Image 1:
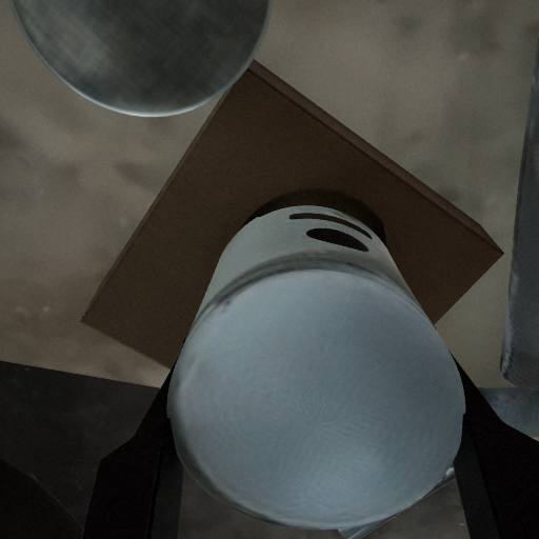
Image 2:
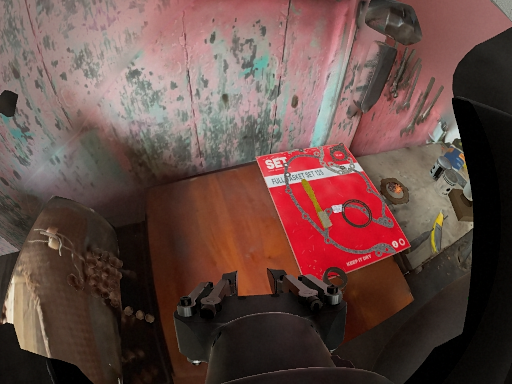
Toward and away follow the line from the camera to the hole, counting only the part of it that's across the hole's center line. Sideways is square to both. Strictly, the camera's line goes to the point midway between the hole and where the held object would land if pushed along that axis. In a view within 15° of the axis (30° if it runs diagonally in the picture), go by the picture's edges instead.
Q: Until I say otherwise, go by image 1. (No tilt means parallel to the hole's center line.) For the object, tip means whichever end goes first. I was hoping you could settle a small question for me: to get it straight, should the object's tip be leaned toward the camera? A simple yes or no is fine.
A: Yes
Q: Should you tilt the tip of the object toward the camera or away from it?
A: toward
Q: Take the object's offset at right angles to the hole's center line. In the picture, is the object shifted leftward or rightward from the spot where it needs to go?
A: It's shifted leftward.
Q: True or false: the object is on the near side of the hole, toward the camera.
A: True
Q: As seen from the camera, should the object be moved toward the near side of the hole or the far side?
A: far
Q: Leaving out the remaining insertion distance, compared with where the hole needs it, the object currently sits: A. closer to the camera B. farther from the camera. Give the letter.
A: A
